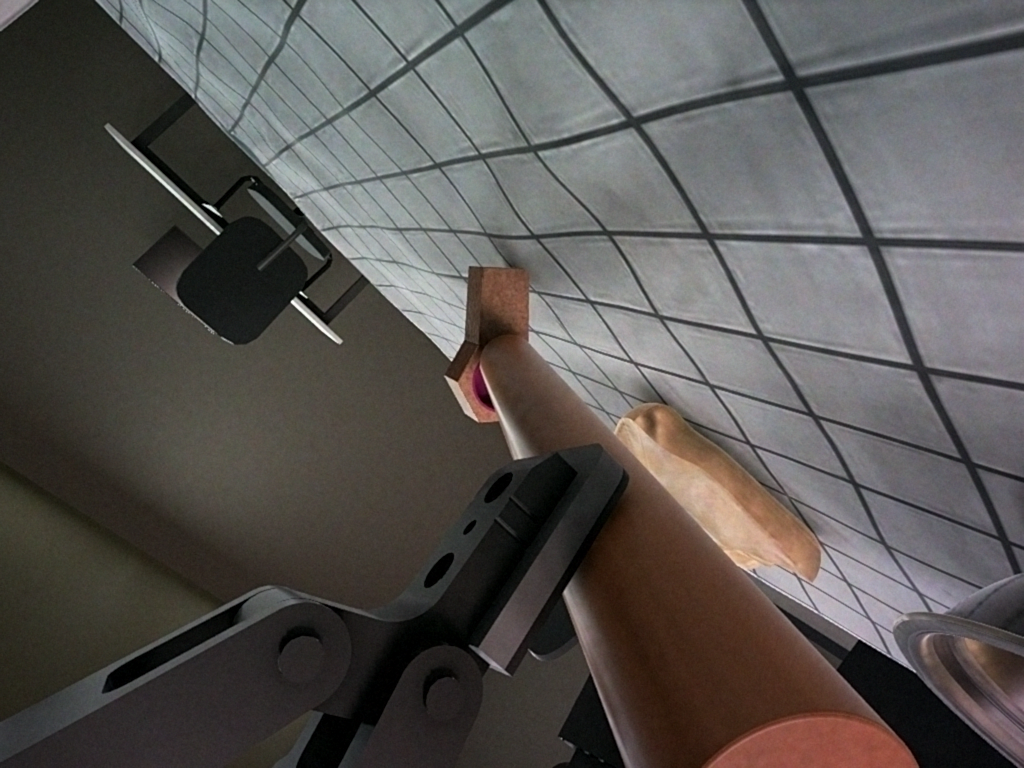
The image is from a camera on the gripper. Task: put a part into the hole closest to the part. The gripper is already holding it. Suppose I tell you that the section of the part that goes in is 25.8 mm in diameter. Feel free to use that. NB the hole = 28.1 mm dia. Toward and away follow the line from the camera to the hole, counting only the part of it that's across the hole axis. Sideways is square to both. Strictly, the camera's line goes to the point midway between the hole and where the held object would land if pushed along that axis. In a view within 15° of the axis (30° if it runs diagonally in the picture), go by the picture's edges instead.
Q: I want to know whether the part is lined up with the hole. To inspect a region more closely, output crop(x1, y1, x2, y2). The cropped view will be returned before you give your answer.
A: crop(440, 220, 690, 470)
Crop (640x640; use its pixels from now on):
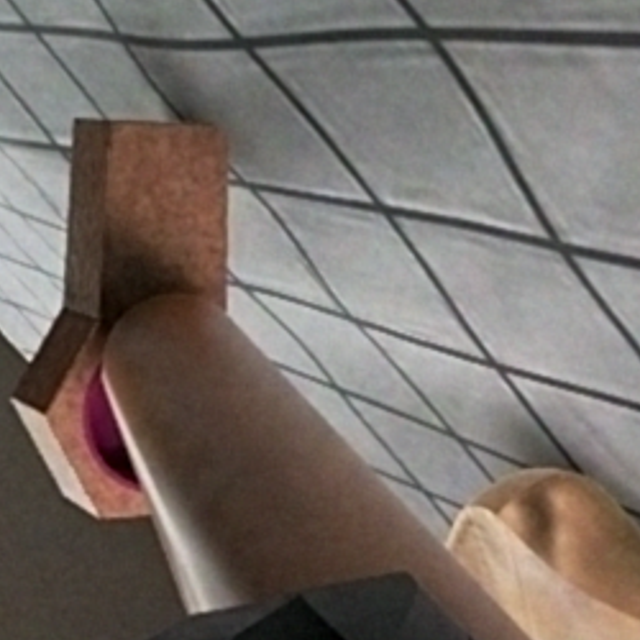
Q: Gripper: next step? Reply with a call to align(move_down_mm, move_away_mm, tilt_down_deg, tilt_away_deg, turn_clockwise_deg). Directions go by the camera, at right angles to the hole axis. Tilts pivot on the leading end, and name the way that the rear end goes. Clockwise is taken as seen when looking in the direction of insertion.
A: align(8.5, 4.5, -8, 16, 0)
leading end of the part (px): (174, 365)
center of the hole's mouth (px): (161, 411)
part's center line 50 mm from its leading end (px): (213, 427)
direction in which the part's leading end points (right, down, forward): [-0.12, -0.21, 0.97]
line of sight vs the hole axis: 25.9°
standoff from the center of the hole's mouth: 7.3 mm
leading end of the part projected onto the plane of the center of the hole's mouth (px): (158, 359)
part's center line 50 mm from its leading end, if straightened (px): (310, 417)
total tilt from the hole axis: 17.4°
